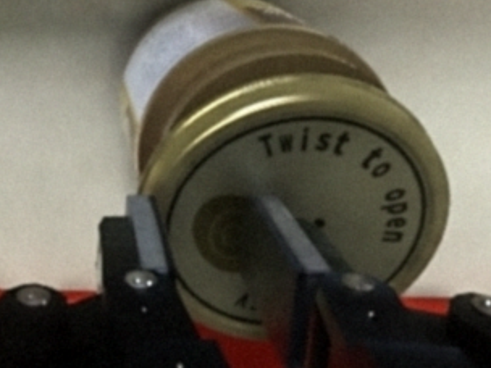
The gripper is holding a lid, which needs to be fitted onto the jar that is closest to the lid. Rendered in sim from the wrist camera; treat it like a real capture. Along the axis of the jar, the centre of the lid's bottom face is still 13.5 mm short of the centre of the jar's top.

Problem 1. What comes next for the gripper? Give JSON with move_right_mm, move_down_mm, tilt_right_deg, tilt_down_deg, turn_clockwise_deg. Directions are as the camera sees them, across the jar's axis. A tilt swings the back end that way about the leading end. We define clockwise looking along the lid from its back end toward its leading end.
{"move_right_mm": 3.9, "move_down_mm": -3.0, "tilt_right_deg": -1, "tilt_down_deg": -9, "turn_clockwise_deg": 0}

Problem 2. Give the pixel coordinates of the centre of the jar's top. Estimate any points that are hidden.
[283, 176]

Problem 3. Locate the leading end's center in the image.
[282, 208]

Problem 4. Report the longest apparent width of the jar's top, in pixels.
261 px

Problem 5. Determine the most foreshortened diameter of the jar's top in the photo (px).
229 px

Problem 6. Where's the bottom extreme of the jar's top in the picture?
[270, 288]

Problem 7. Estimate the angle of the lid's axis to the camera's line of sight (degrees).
38°

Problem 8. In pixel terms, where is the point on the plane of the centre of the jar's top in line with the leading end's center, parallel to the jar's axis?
[267, 187]
